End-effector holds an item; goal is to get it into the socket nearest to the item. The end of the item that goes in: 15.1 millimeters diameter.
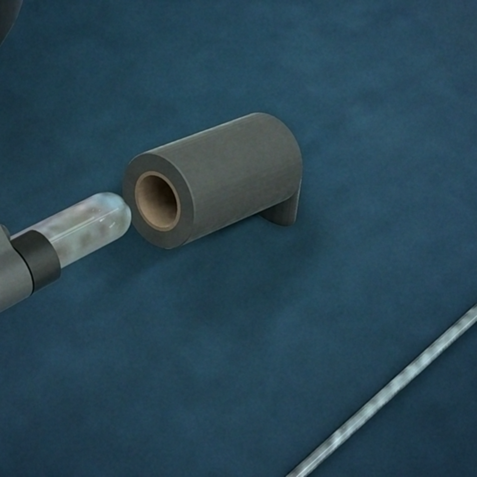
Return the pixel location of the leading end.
(124, 207)
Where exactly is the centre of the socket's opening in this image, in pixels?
(157, 201)
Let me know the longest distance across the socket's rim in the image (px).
55 px
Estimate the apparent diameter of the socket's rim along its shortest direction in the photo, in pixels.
37 px
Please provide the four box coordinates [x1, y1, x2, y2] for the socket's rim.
[137, 175, 177, 227]
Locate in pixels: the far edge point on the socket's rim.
(140, 207)
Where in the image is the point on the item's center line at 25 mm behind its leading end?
(62, 238)
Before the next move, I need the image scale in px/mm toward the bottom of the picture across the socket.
3.2
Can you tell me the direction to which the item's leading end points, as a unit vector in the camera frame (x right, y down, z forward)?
[0.69, -0.39, 0.60]
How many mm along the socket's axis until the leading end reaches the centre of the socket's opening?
12.3 mm
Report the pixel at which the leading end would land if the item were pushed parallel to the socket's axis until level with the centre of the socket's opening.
(152, 196)
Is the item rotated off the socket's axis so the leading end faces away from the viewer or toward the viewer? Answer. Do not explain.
toward
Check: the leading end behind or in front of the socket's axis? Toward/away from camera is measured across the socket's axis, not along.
behind
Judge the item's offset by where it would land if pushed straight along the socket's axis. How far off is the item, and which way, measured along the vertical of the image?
2.0 mm toward the top
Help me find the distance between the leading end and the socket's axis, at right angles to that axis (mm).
2.5 mm
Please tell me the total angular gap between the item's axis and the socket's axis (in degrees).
9°
